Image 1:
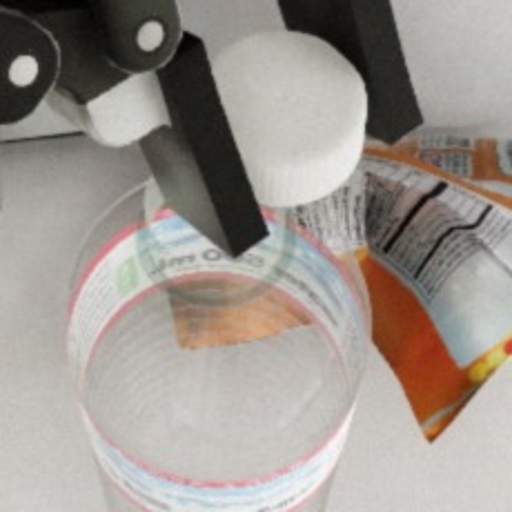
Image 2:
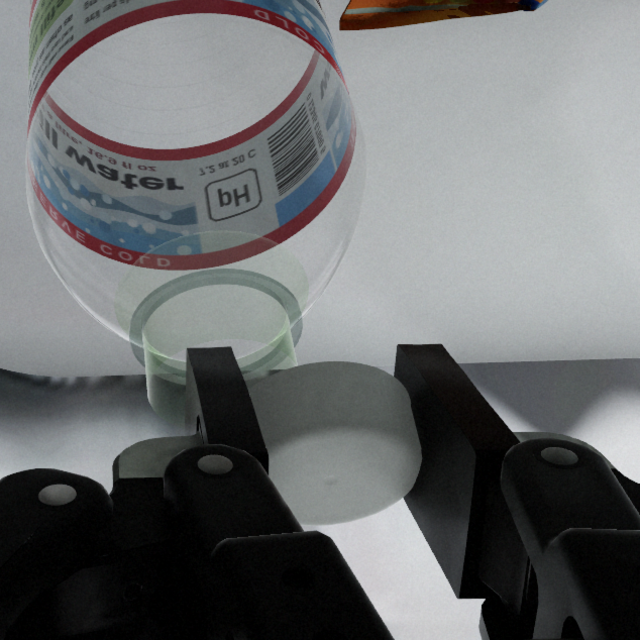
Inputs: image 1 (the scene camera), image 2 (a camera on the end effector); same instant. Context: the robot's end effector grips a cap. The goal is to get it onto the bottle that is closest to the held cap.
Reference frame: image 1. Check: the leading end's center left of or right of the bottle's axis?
right
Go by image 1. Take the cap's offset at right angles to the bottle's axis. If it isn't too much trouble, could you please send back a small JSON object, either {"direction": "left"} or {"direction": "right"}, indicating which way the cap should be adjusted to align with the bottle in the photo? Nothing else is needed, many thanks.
{"direction": "left"}
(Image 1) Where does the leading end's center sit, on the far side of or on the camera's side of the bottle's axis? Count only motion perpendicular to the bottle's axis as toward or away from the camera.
far side
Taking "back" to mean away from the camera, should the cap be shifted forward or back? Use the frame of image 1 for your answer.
forward
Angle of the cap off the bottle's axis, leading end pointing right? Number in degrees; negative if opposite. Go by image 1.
0.7
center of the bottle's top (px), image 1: (214, 231)
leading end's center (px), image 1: (278, 133)
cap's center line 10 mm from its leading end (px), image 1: (280, 99)
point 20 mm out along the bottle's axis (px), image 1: (215, 174)
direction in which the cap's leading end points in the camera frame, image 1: [0.10, 0.51, 0.85]
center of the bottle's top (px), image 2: (216, 334)
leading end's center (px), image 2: (318, 418)
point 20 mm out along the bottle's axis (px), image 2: (229, 435)
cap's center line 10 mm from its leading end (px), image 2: (329, 474)
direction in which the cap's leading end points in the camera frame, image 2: [-0.03, -0.75, 0.66]
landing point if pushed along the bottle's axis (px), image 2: (301, 329)
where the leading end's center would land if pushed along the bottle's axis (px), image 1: (273, 186)
